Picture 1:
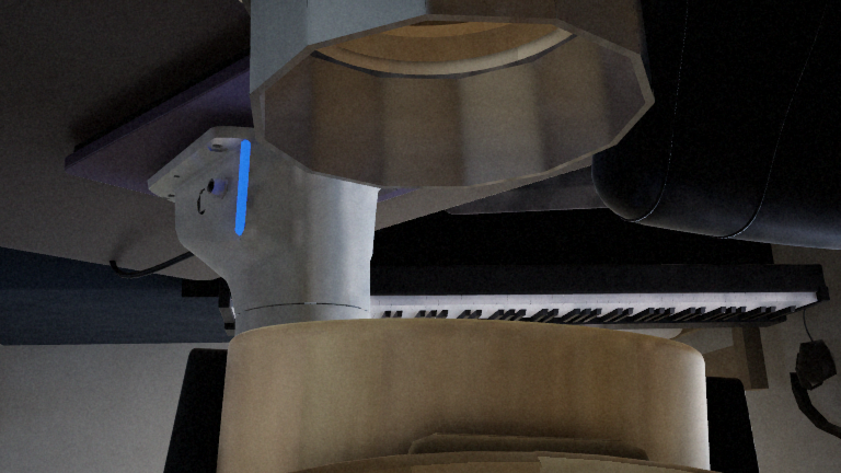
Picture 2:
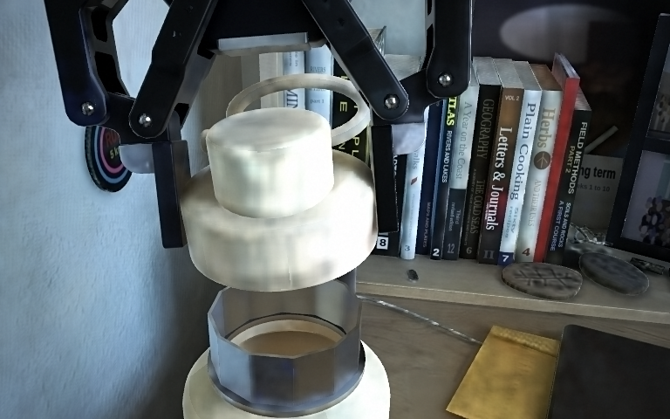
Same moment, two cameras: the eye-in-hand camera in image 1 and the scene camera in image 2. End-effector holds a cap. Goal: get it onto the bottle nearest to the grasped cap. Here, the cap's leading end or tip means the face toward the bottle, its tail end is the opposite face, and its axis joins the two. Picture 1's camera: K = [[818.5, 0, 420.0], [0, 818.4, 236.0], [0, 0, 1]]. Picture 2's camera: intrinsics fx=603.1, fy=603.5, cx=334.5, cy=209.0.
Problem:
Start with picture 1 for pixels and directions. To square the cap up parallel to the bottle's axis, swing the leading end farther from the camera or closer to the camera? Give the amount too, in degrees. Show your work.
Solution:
If it were straight, the cap would be seen about 82° from end-on
It's seen about 84° from end-on
Its tail end leans 84 - 82 = 2° farther from the camera, so its leading end points closer to the camera
Answer: 2° farther
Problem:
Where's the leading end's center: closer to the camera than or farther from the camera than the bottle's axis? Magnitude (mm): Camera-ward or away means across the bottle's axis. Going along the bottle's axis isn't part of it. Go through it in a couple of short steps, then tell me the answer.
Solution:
Picture 1: leading end at [462, 352], bottle at [451, 120]
Picture 2: leading end at [284, 238], bottle at [286, 308]
Let g be the gap along the axis, d the offset away from picture 1's camera, and s the offset to the right in picture 1
s ≈ -0.3 mm
In picture 1 it looks 35.3 mm out along the axis: 0.91 g + 0.41 d = 35.3
In picture 2 it looks 26.2 mm out along the axis: 0.82 g - 0.58 d = 26.2
Solving: g = 36.1 mm, d = 5.9 mm
Answer: 5.9 mm farther
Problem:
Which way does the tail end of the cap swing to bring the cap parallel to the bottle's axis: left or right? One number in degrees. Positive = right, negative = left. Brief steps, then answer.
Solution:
Leading end at [462, 352]
10 mm back along its center line: [460, 418]
If it were straight, that would be at [466, 418]
The difference has a component of 5.3 px left
At about 6.64 px/mm, that's 5.3 / 6.64 = 0.8 mm
Its tail end leans asin(0.8 / 10) = 5° that way, so its leading end points right
Answer: +5
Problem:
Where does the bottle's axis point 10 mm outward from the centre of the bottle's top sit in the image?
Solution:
[454, 179]
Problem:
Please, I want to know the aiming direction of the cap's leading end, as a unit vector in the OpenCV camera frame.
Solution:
[0.04, -0.97, 0.25]
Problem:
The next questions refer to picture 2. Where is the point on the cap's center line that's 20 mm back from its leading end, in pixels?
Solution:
[279, 191]
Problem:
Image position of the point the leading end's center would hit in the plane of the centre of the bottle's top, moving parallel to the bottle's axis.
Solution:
[286, 317]
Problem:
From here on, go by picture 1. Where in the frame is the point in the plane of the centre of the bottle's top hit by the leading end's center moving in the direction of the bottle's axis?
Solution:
[450, 135]
